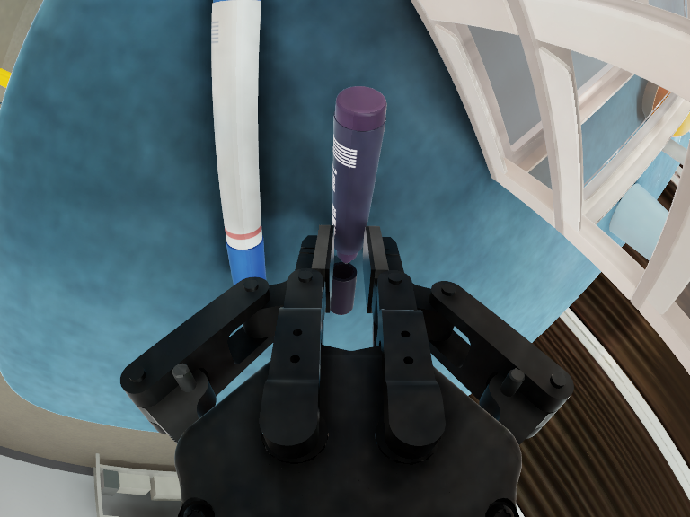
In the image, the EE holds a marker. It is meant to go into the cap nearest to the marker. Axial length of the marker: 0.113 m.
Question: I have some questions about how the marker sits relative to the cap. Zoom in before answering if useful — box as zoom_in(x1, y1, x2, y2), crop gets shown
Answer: zoom_in(300, 200, 400, 300)
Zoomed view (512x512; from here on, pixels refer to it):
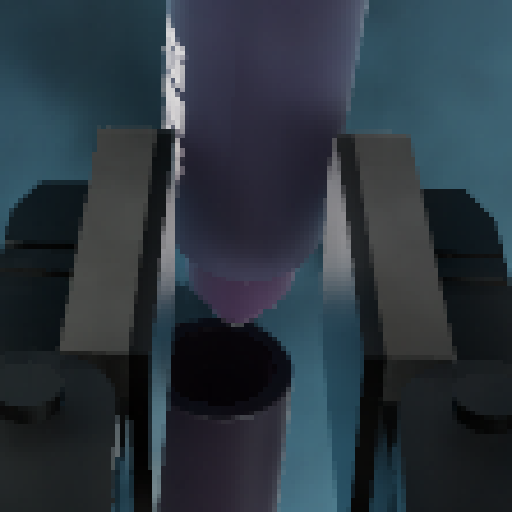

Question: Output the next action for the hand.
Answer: Tilt the marker's back end 22.4° to the far side, pivoting on its leading end. Then slide it straight in.
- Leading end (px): [235, 320]
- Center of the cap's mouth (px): [218, 365]
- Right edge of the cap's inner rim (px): [272, 369]
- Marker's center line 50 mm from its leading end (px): [259, 73]
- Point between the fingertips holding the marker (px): [250, 260]
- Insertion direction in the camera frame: [-0.05, 0.75, 0.65]
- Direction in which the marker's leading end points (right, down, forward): [-0.04, 0.45, 0.89]
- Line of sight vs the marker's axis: 26.0°
